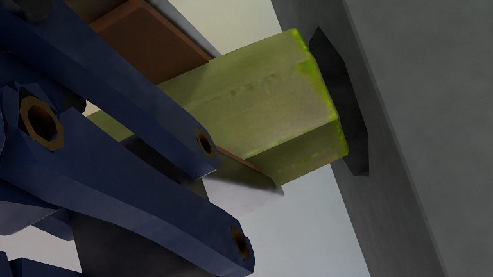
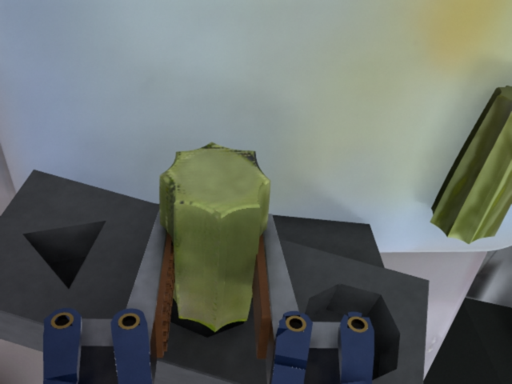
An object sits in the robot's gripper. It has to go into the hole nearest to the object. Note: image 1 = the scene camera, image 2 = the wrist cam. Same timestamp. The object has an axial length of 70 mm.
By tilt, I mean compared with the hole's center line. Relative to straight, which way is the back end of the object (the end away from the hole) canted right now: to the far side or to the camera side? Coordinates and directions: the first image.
Far side

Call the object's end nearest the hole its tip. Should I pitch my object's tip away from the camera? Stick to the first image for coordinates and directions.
Yes.

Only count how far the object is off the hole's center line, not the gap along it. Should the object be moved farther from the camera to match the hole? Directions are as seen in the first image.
Yes

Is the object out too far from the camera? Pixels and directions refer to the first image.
No

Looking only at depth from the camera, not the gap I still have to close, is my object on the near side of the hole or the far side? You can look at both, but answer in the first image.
It's on the near side.

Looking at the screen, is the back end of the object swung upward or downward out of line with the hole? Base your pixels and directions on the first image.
downward

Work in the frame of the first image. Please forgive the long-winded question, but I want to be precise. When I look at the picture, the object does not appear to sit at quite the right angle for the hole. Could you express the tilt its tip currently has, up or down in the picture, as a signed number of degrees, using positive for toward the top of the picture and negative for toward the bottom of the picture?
+4.3°

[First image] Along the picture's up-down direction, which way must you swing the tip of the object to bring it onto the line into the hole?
Downward

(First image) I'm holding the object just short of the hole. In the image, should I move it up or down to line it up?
down
